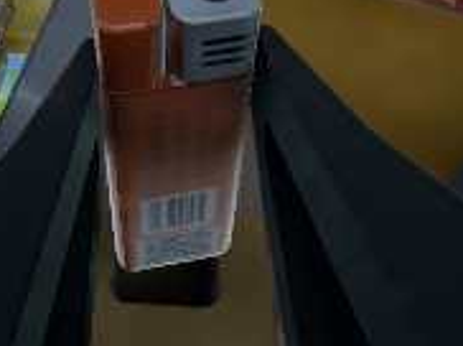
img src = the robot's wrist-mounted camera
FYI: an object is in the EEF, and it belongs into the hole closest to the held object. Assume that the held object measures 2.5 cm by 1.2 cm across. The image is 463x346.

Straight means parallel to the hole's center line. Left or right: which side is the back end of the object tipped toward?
Left
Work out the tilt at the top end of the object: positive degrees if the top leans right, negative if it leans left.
-4°
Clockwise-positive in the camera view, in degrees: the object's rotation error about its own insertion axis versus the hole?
-11°
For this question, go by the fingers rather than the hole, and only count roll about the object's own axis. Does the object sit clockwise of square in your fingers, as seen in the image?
No
